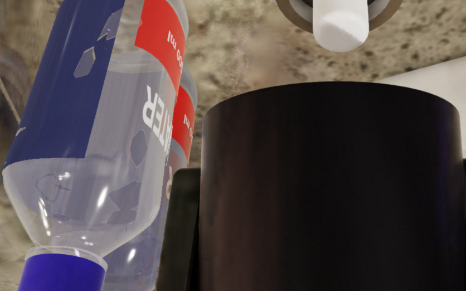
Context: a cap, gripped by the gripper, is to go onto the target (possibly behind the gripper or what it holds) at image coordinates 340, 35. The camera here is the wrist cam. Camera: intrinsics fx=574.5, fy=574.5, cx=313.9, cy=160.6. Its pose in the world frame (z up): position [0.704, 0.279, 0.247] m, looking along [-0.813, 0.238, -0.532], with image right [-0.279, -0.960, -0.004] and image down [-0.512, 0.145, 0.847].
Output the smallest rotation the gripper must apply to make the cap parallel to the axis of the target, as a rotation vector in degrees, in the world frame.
[4, 18, 0]
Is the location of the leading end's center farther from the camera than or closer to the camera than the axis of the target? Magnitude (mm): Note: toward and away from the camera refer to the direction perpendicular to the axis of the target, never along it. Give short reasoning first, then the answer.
Leading end at (330, 125), target at (340, 35)
Gap along the axis ≈ 19.1 mm
Pushed straight on, it lands at (329, 55)
Its miss has a component of 19.9 px farther from the camera
Scale that way ≈ 3.23 px/mm
Offset = 19.9 / 3.23 = 6.2 mm
So: farther, 6.2 mm
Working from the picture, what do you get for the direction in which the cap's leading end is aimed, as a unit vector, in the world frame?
[0.32, -0.07, -0.95]
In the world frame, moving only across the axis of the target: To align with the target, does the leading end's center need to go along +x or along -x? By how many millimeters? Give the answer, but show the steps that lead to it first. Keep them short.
Move right ≈ 2.6 mm, along [-0.24, -0.97, 0.00]
Move farther from the camera ≈ -6.2 mm, along [-0.97, 0.24, 0.00]
x: 2.6 × -0.24 + -6.2 × -0.97 = 5.4 mm
So: +x, 5.4 mm
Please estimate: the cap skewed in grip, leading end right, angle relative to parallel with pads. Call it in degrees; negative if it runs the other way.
0
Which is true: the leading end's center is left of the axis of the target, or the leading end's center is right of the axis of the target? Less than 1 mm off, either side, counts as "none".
left
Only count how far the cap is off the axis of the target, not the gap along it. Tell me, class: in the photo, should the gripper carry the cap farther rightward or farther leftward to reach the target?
It should carry it farther rightward.
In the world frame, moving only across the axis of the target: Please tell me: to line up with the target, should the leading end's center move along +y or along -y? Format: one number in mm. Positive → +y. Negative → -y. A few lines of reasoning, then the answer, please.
Move right ≈ 2.6 mm, along [-0.24, -0.97, 0.00]
Move farther from the camera ≈ -6.2 mm, along [-0.97, 0.24, 0.00]
y: 2.6 × -0.97 + -6.2 × 0.24 = -4.0 mm
So: -4.0
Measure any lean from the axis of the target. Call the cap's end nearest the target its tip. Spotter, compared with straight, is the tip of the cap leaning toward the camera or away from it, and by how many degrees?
Toward the camera, 19°
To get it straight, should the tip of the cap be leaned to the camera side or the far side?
Lean it 19° to the far side.
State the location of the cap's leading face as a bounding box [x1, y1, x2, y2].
[202, 80, 458, 155]
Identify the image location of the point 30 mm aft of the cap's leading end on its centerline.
(333, 275)
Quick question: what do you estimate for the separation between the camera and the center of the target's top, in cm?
12.5 cm
